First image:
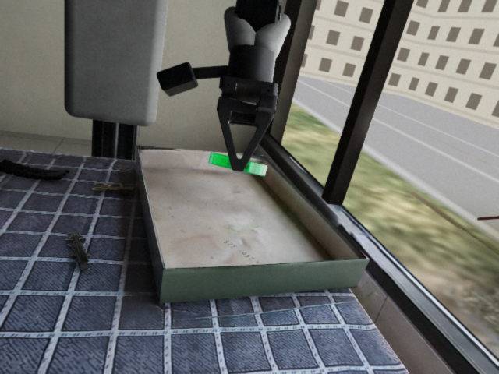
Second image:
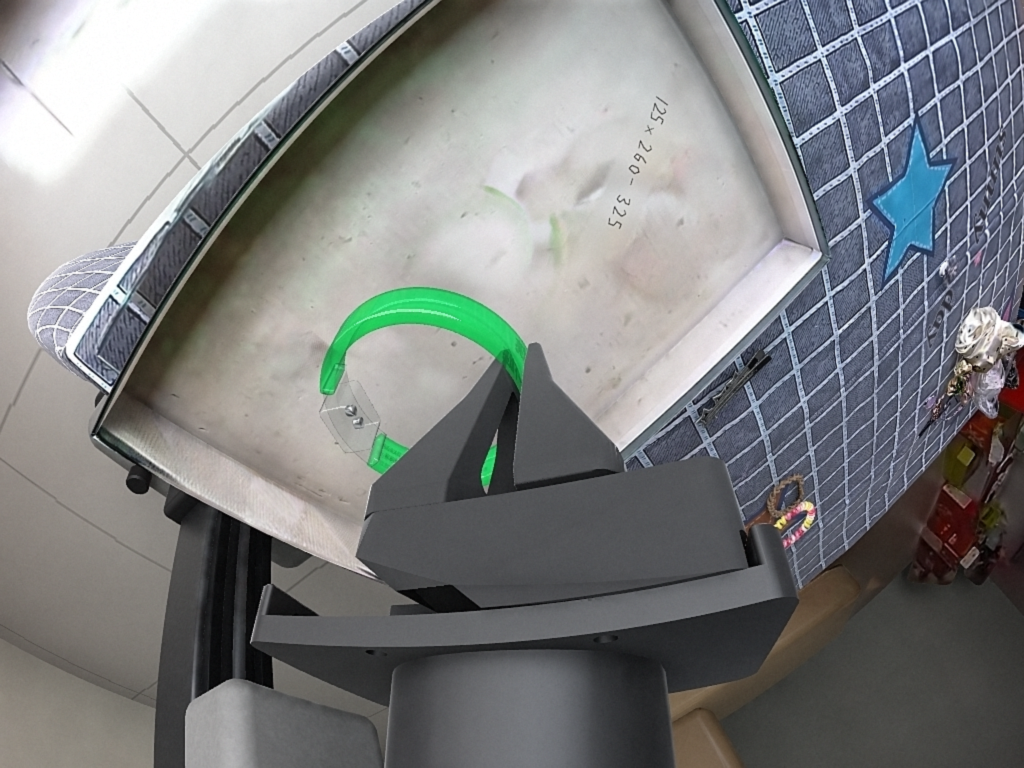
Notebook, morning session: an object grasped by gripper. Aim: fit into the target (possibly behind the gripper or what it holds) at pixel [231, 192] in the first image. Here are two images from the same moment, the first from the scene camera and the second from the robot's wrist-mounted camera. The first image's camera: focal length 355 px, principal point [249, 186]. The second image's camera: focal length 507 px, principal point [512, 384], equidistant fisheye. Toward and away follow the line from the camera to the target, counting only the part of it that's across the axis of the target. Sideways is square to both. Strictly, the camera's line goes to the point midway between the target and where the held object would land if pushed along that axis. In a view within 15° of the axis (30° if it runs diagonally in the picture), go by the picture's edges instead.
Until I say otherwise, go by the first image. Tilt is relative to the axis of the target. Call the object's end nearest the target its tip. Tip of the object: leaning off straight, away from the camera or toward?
Toward

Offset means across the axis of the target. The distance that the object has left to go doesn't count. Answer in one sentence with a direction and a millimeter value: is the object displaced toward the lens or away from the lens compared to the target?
It is displaced 37.1 mm away from the lens.

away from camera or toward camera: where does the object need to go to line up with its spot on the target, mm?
toward camera, 37.1 mm
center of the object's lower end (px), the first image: [236, 169]
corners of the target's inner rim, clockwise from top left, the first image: [137, 146], [263, 156], [366, 259], [165, 270]
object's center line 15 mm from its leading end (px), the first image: [239, 159]
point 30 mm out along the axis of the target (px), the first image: [236, 171]
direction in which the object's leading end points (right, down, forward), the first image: [-0.23, 0.97, 0.05]
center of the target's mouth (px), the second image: [515, 320]
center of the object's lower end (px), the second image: [434, 386]
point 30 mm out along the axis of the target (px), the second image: [543, 359]
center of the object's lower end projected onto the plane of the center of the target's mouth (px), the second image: [425, 361]
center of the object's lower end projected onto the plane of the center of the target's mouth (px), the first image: [234, 181]

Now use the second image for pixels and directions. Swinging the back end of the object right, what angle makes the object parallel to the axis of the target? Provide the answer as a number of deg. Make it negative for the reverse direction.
+19.9
